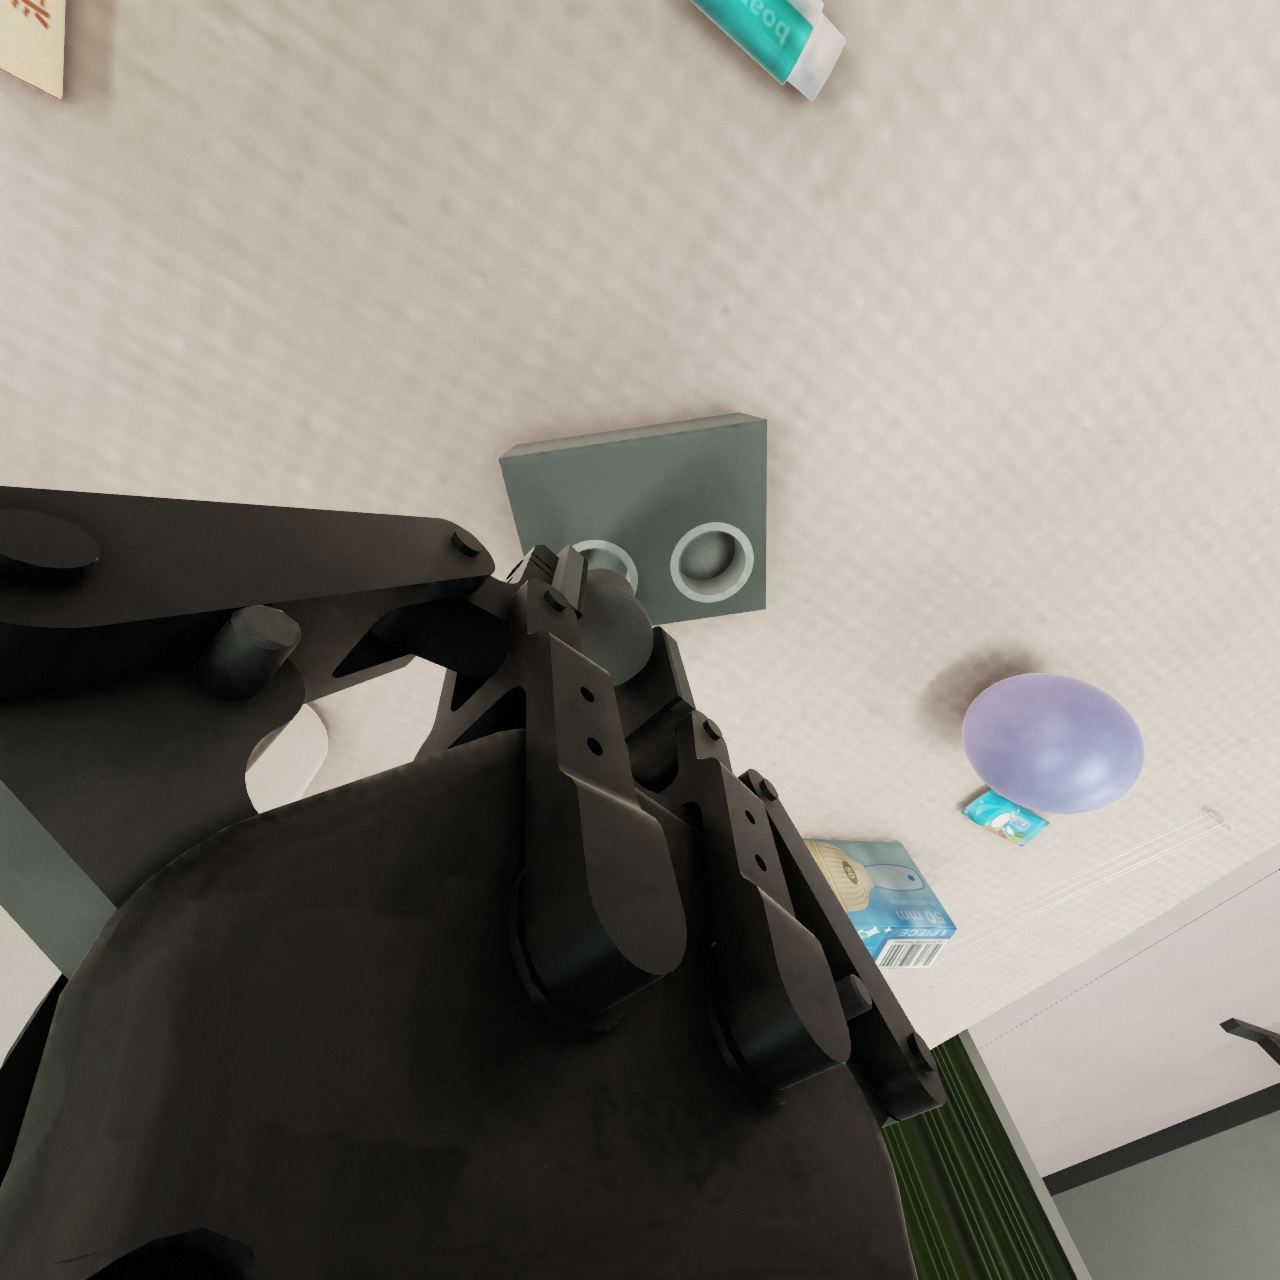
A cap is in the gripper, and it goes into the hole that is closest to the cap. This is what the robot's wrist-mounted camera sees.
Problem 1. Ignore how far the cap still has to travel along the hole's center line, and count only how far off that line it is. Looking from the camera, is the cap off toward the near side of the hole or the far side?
Near side
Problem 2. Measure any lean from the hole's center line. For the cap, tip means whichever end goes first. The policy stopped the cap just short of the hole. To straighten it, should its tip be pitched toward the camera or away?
Its tip should be pitched away from the camera.
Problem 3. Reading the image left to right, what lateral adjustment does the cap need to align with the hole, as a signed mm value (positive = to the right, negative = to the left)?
-1.8 mm
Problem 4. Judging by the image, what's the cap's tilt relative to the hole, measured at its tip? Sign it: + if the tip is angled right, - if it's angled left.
3°
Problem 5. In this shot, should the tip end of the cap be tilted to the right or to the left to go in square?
It should be tilted to the left.
